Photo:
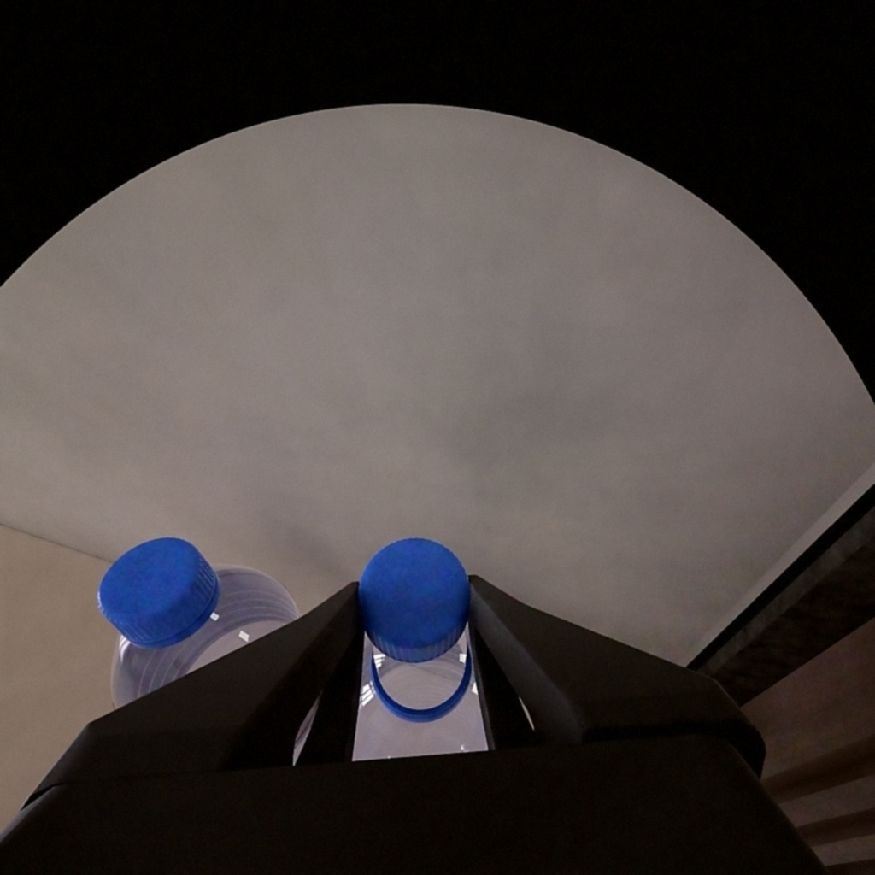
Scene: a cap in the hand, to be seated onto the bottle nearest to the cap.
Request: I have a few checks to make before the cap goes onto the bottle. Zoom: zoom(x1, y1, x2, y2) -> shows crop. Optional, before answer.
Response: zoom(310, 510, 530, 730)
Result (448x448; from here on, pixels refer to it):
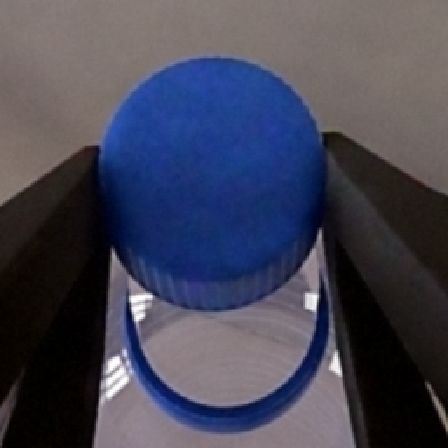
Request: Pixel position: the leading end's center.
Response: [214, 193]
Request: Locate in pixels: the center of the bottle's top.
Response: [224, 275]
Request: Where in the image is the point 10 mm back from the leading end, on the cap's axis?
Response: [212, 165]
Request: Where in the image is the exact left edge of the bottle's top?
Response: [127, 284]
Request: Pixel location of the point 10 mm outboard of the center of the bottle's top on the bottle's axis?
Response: [222, 243]
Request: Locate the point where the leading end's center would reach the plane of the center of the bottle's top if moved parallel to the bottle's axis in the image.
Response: [216, 220]
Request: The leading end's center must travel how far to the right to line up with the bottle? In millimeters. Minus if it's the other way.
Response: 1
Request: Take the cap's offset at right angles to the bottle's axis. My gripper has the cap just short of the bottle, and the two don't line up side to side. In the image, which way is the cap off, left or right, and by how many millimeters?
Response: Left, 1 mm
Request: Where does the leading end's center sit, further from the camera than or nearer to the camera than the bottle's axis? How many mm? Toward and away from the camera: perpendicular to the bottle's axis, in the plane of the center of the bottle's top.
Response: 8 mm further
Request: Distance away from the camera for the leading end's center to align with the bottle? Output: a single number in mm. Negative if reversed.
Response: -8
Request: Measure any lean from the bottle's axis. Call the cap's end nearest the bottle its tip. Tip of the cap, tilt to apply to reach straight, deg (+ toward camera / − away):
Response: 7°
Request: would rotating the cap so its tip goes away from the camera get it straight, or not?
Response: no
